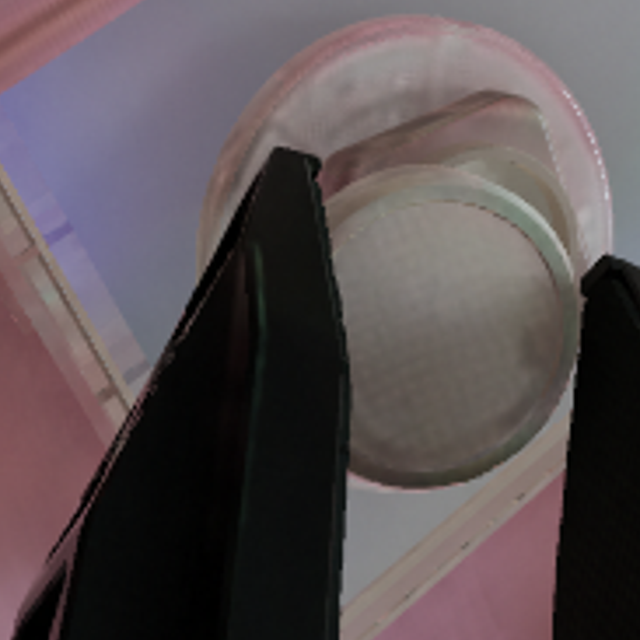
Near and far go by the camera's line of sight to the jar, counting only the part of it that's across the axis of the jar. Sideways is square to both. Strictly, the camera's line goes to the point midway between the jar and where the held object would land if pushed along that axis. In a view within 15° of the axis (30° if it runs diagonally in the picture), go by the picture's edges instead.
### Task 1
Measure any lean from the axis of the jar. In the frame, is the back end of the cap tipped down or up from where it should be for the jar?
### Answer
down
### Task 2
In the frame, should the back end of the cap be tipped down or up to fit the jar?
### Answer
up
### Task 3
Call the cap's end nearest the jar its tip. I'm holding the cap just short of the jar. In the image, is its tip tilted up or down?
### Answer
Up
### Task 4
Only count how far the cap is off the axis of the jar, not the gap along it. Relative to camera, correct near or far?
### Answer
Far
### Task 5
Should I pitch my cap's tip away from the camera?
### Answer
No.
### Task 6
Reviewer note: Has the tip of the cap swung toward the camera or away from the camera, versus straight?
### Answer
The tip has swung 6.9° away from the camera.
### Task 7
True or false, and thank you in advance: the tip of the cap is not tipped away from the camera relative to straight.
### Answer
False
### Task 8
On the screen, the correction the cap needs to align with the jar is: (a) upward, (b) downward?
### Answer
(a) upward
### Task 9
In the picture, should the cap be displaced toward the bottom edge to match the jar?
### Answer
No
